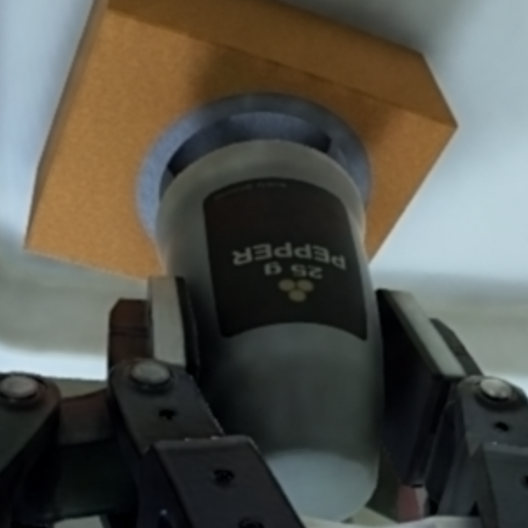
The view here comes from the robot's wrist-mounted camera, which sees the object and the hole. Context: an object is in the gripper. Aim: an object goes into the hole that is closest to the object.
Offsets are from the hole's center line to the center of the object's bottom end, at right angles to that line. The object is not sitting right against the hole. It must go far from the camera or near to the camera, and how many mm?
Far from the camera, by 7.1 mm.

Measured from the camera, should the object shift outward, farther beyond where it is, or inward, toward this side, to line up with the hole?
Outward

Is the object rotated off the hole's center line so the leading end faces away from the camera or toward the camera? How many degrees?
0°

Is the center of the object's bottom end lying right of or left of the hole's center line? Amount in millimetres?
Left, 0.1 mm

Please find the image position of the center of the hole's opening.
(255, 194)

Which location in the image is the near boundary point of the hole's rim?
(242, 113)

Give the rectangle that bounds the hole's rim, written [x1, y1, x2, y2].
[158, 112, 350, 266]

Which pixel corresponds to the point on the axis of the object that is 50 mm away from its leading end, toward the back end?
(282, 403)

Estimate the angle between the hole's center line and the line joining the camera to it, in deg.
38°

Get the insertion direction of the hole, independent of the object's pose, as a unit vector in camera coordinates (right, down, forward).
[0.05, -0.65, 0.76]

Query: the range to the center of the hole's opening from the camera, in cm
21.6 cm

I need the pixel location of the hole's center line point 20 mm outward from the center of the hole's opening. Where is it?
(263, 249)

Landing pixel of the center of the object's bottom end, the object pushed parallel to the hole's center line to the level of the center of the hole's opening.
(251, 171)

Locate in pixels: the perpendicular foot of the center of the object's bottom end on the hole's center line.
(263, 248)
